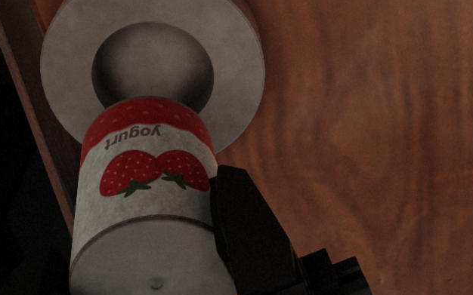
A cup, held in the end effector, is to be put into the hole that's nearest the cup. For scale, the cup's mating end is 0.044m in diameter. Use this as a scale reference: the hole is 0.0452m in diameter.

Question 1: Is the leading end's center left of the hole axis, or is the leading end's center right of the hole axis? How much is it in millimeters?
Right, 1.9 mm
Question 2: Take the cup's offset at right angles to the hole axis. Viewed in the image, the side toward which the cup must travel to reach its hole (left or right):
Left
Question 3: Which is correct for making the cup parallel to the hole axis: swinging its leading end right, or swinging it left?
Right
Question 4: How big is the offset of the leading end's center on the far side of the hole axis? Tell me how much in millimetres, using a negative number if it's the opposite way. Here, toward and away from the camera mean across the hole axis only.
12.2
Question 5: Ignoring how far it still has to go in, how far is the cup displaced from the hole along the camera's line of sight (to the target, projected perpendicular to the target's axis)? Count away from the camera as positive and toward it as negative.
+12.2 mm
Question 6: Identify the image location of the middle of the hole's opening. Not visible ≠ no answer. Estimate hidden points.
(152, 78)
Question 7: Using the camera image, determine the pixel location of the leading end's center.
(147, 149)
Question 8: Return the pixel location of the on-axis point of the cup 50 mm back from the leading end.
(154, 256)
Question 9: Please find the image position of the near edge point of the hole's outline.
(161, 22)
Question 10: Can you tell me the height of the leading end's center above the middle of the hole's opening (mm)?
28.6 mm
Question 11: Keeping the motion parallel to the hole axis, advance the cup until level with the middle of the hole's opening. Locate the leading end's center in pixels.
(153, 107)
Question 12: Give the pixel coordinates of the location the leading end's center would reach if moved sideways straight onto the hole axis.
(146, 118)
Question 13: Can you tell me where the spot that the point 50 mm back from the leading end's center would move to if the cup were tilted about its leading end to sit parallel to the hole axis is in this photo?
(132, 253)
